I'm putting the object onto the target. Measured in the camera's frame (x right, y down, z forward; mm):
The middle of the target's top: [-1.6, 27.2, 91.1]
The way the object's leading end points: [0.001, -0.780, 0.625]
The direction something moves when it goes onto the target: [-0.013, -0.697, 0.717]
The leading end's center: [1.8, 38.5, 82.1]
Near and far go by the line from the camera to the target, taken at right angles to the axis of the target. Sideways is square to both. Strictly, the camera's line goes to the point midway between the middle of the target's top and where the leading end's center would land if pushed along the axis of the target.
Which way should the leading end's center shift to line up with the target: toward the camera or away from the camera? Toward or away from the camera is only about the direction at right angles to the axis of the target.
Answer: toward

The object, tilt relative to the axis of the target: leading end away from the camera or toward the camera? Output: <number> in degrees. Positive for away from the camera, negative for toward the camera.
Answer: -7

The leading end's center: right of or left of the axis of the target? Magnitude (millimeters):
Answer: right, 3 mm

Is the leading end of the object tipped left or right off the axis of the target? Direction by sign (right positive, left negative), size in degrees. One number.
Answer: +1
